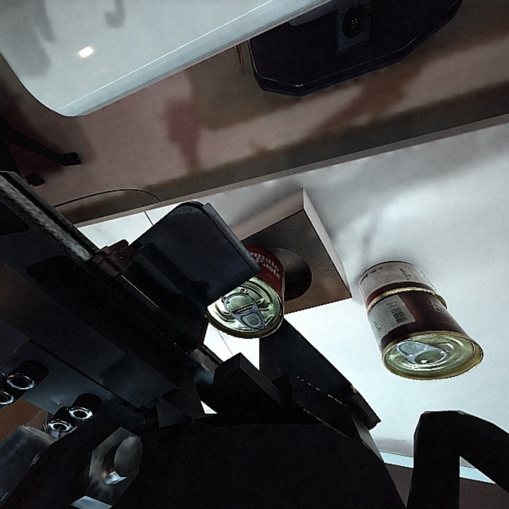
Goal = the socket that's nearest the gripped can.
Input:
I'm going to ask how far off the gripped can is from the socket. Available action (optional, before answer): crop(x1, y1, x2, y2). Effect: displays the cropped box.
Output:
crop(160, 160, 360, 360)
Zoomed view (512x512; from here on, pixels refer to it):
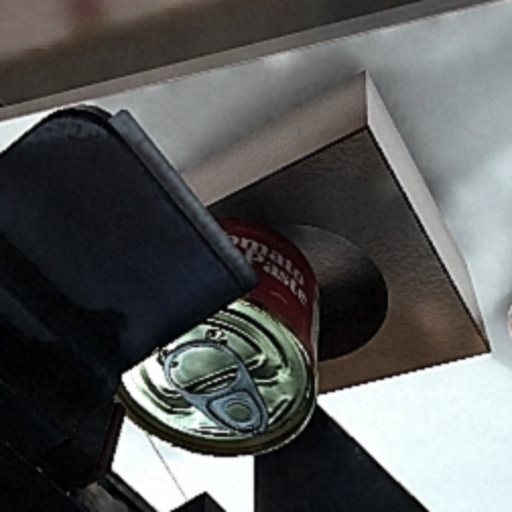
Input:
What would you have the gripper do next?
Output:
Tilt the gripped can's tail end 6 degrees away from the viewer, pivoting on its leading end. Move the gripped can 18.8 mm to the right. Then guide it straight in.
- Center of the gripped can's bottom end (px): (233, 291)
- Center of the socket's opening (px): (293, 300)
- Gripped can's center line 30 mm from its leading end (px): (211, 358)
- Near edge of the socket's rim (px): (314, 227)
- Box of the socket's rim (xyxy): [206, 224, 388, 361]
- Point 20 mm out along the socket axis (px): (286, 348)
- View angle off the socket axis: 42 degrees
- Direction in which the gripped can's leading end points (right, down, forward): [0.17, -0.48, 0.86]
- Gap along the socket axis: 3.9 mm
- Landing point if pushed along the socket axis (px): (235, 283)
